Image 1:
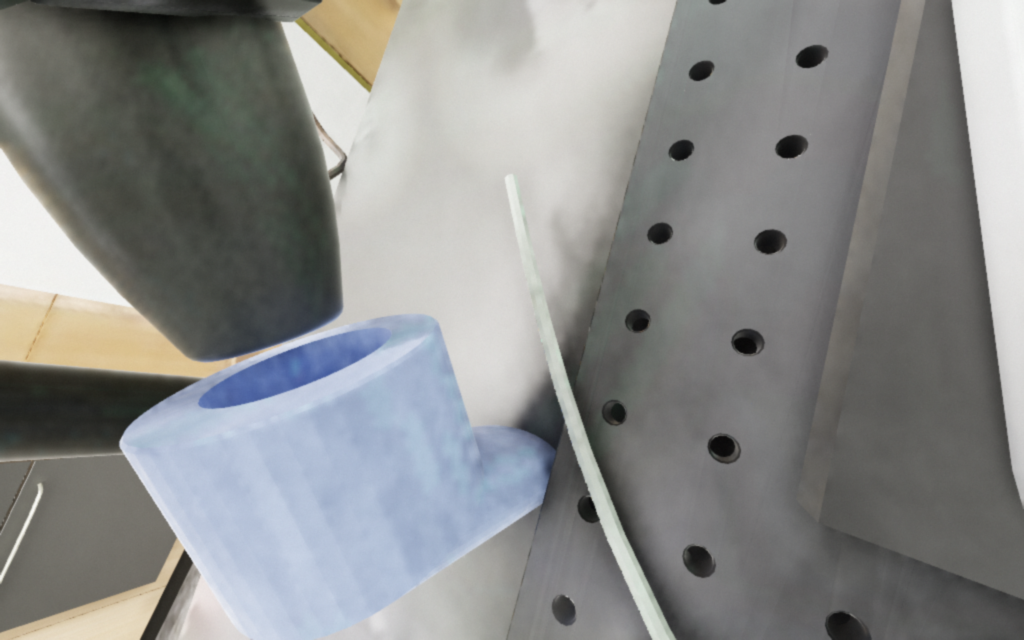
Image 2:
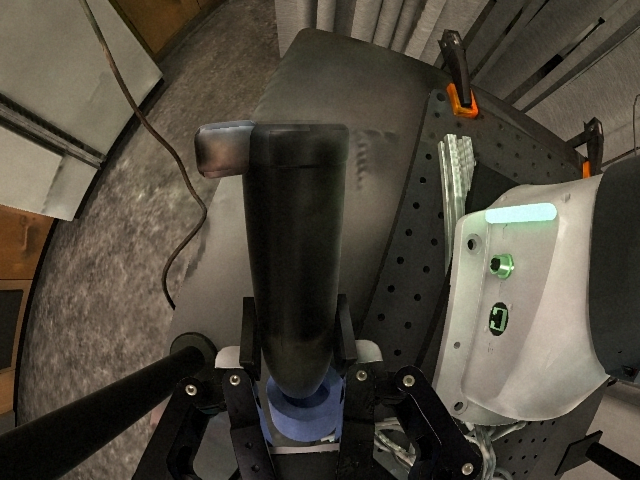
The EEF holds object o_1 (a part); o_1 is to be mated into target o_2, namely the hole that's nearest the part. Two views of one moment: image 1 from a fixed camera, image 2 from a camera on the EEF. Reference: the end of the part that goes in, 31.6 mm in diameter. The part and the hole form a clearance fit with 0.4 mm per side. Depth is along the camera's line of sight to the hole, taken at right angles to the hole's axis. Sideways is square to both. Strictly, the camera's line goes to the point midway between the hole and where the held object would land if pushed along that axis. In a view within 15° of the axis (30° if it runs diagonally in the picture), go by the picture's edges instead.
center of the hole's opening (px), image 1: [305, 360]
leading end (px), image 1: [276, 337]
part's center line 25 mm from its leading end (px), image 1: [215, 200]
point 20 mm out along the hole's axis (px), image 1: [259, 255]
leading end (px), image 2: [299, 383]
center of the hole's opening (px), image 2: [305, 387]
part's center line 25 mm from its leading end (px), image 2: [297, 359]
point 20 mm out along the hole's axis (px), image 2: [305, 369]
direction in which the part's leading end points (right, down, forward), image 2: [-0.03, 0.89, 0.45]
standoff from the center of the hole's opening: 5.4 mm
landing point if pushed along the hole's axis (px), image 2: [299, 388]
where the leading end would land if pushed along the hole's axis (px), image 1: [288, 363]

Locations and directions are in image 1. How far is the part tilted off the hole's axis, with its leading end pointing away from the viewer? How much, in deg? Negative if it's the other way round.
-1

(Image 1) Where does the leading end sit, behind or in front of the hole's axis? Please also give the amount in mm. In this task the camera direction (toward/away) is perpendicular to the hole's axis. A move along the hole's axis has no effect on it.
3.1 mm behind

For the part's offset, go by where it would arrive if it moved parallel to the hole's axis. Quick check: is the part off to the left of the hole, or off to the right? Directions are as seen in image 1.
It's off to the left.

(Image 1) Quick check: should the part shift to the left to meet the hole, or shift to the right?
It should shift to the right.

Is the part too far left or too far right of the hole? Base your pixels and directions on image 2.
left

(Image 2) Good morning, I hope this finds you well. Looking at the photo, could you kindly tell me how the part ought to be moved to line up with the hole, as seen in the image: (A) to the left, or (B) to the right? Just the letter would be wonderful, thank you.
B
